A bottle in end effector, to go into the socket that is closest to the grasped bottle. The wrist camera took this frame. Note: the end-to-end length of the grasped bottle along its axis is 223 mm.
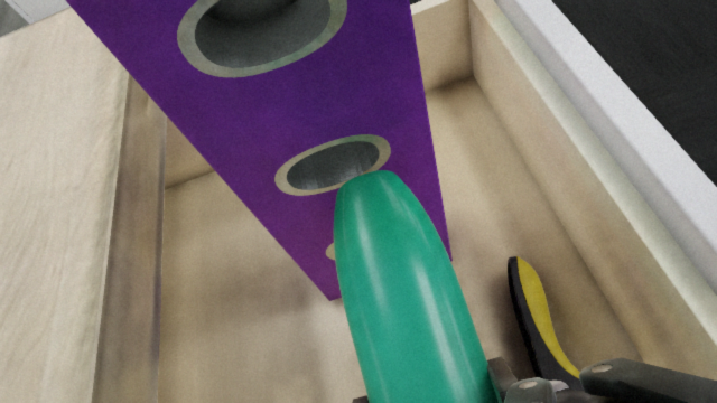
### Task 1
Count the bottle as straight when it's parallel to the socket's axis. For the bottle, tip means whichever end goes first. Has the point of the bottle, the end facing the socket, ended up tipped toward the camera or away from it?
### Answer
Toward the camera
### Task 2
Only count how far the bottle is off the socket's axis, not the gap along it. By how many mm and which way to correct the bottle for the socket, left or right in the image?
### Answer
12 mm left
